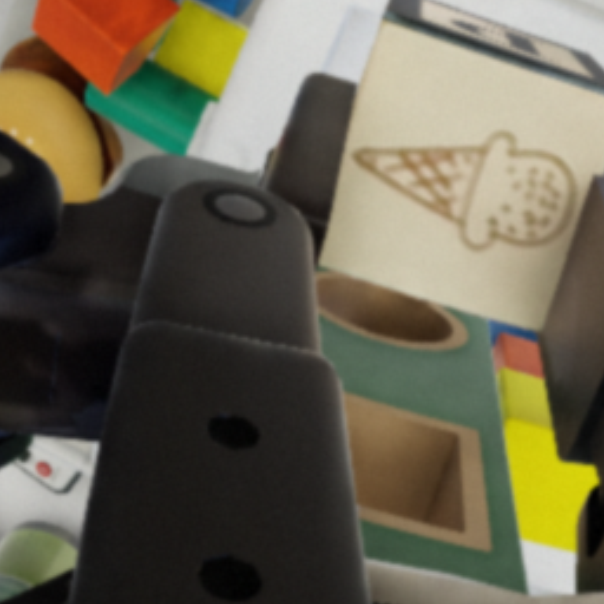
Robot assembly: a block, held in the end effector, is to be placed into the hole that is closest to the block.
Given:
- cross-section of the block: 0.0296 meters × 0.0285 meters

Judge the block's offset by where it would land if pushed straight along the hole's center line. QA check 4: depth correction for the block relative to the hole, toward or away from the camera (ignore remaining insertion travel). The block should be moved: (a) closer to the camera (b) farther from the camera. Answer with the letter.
b
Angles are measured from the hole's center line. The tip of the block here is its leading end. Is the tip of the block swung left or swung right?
It's swung left.
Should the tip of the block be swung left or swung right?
It should be swung right.
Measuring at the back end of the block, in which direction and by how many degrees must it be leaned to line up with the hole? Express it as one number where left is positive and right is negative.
+2°
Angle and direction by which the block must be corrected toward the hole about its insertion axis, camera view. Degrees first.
3° clockwise
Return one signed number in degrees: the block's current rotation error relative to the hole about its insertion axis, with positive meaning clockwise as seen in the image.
-3
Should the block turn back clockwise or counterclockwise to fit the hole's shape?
clockwise
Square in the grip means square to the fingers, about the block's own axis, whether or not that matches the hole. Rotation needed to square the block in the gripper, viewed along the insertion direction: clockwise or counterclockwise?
Counterclockwise
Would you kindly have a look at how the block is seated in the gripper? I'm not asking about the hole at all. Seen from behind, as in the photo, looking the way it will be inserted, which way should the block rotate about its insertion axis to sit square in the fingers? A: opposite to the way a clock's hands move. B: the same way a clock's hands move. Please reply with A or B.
A
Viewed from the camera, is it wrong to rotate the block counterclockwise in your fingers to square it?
No
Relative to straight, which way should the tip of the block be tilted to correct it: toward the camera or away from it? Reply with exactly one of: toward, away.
toward
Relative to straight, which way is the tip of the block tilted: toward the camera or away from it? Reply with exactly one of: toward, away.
away
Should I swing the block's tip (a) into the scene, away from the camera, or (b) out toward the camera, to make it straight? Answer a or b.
b
